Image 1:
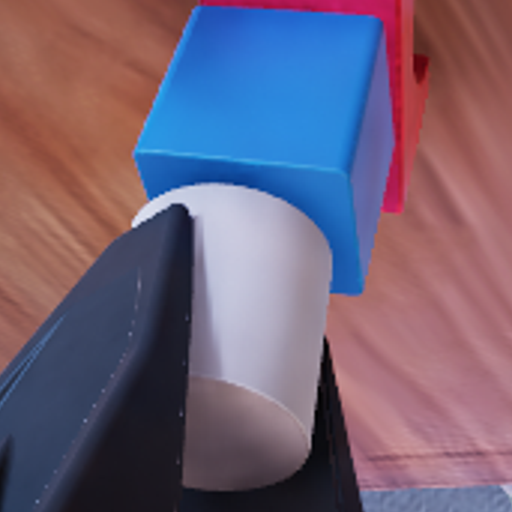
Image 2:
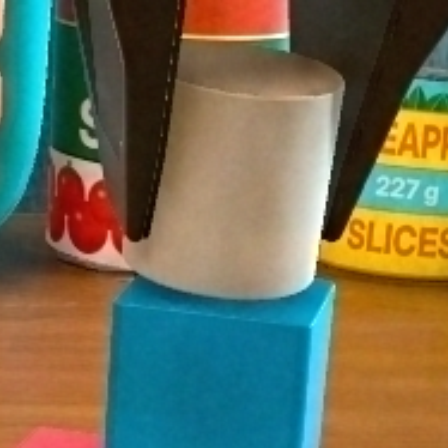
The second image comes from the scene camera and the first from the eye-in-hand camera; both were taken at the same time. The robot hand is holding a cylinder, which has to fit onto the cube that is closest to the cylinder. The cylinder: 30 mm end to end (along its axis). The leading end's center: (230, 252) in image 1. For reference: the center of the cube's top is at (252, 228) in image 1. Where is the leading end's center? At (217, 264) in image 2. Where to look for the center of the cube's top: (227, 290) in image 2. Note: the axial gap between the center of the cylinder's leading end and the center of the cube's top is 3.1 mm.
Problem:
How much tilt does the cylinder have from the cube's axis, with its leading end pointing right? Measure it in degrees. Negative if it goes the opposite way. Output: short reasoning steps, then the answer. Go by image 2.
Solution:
Leading end at (217, 264)
20 mm back along its center line: (235, 134)
If it were straight, that would be at (228, 129)
The difference has a component of 7.5 px right
At about 6.94 px/mm, that's 7.5 / 6.94 = 1.1 mm
Its back end leans asin(1.1 / 20) = 3° that way, so its leading end points left
Answer: -3

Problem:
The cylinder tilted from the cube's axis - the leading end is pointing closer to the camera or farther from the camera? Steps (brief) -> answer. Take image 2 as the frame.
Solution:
If it were straight, the cylinder would be seen about 77° from end-on
It's seen about 70° from end-on
Its back end leans 77 - 70 = 7° closer to the camera, so its leading end points farther from the camera
Answer: Farther

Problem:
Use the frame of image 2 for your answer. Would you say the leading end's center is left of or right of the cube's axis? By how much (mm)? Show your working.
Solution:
Leading end at (217, 264), cube at (227, 290)
Gap along the axis ≈ 3.1 mm
Pushed straight on, it lands at (216, 285)
Its miss has a component of 11.5 px left
Scale that way ≈ 6.78 px/mm
Offset = 11.5 / 6.78 = 1.7 mm
Answer: 1.7 mm left

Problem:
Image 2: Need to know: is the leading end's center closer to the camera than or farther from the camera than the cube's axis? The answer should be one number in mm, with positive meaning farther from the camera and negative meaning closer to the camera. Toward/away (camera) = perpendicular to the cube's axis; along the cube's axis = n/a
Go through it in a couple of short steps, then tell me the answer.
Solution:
Image 2: leading end at (217, 264), cube at (227, 290)
Image 1: leading end at (230, 252), cube at (252, 228)
Let g be the gap along the axis, d the offset away from image 2's camera, and s the offset to the right in image 2
s ≈ -1.7 mm
In image 2 it looks 3.7 mm out along the axis: 0.97 g + 0.23 d = 3.7
In image 1 it looks -1.9 mm across the axis (right is positive): -0.89 d - 0.45 s = -1.9
Solving: g = 3.1 mm, d = 3.0 mm
Answer: 3.0
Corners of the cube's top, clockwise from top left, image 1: (129, 150), (350, 171), (364, 299), (172, 274)
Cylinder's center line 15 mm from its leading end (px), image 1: (213, 340)
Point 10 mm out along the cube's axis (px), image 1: (234, 287)
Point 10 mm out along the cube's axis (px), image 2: (232, 223)
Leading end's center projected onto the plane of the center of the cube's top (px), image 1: (236, 234)
